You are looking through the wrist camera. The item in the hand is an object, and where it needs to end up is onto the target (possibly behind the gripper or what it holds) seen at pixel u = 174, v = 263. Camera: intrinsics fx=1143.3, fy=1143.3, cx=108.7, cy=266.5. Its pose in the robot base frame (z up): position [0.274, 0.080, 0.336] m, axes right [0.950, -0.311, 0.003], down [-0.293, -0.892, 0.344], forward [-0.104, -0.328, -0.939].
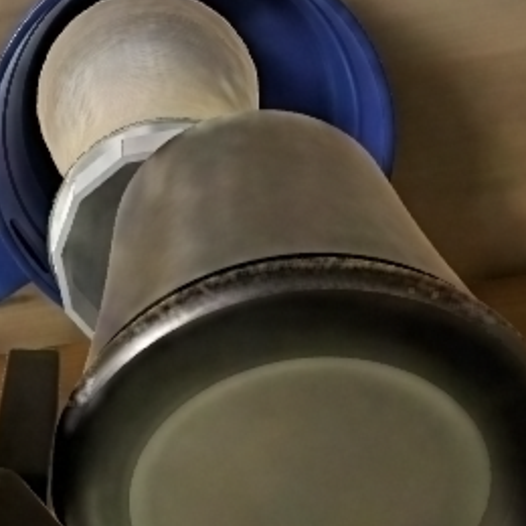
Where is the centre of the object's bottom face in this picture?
[253, 237]
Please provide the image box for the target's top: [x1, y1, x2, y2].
[53, 144, 296, 373]
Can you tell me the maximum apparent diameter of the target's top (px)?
243 px
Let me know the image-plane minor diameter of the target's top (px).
224 px
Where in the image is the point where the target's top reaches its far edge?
[204, 370]
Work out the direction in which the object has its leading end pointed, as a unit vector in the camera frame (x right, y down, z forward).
[0.00, -0.54, 0.84]
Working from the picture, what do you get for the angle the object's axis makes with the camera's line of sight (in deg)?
32 deg
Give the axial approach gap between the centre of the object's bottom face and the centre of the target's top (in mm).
8.9 mm
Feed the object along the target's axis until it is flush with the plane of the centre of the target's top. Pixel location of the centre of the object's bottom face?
[247, 221]
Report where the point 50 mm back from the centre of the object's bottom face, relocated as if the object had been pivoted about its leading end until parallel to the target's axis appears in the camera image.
[300, 361]
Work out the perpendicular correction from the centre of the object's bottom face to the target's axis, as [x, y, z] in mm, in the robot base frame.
[-14.7, -3.5, 0.0]
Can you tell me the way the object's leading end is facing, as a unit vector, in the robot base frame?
[0.07, 0.20, -0.98]
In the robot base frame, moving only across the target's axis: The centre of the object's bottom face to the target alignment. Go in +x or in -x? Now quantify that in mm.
-x, 14.7 mm
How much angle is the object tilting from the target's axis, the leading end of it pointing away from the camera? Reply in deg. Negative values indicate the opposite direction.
-12
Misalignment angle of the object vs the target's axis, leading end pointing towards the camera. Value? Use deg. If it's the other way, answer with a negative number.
12
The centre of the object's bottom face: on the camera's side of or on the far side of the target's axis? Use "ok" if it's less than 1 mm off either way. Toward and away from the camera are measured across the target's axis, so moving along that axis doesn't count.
camera's side
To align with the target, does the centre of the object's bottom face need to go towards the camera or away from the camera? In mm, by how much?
away, 4.1 mm
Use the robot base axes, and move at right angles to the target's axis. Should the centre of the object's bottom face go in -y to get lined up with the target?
yes
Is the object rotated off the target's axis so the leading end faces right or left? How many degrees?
right, 3 deg
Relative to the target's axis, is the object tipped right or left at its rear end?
left
